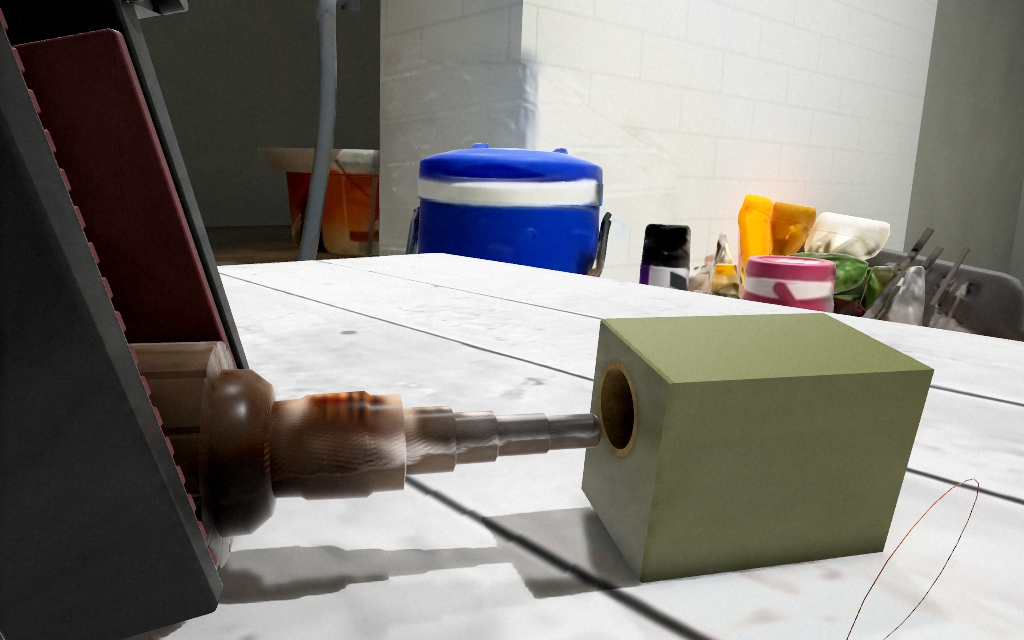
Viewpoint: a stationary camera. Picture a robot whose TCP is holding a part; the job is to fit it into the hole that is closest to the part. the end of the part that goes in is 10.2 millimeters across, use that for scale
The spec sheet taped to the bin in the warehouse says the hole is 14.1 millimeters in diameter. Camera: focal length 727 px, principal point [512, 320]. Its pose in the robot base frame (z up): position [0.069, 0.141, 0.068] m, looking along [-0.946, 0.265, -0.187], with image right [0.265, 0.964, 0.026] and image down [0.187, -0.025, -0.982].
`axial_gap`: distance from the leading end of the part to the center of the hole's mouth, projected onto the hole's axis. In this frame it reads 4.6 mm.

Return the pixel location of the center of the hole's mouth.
[616, 408]
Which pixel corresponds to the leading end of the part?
[596, 430]
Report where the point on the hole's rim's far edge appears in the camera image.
[601, 409]
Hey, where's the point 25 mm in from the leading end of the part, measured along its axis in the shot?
[448, 438]
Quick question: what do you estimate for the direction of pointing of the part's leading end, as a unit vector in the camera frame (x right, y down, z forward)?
[0.98, -0.03, 0.21]
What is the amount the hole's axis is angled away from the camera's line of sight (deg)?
67
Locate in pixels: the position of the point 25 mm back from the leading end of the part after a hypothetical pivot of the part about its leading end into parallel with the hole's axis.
[450, 440]
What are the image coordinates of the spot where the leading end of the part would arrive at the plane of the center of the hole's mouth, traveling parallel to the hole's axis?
[621, 428]
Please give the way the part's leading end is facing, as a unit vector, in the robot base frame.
[0.06, 1.00, 0.01]
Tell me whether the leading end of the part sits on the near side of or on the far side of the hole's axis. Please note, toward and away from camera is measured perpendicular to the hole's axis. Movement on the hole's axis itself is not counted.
Near side
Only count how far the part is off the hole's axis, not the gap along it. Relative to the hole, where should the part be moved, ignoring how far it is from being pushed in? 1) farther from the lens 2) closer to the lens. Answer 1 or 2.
1
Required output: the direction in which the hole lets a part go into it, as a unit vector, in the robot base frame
[0.00, 1.00, 0.00]
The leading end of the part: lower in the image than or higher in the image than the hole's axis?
Lower
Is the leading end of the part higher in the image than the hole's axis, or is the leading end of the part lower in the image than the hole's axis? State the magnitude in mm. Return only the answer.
3.5 mm lower
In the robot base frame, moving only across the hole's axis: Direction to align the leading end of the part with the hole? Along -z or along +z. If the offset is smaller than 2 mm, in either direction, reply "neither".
+z
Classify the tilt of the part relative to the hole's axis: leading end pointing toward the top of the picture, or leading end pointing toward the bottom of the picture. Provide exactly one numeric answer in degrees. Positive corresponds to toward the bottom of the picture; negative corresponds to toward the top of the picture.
1
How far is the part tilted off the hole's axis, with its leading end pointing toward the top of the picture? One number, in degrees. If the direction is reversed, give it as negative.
-1
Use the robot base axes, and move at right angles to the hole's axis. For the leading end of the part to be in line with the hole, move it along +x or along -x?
-x
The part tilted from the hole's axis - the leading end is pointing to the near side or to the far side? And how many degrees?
4° to the near side
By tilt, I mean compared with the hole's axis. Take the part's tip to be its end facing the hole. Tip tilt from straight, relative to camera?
4° toward the camera.
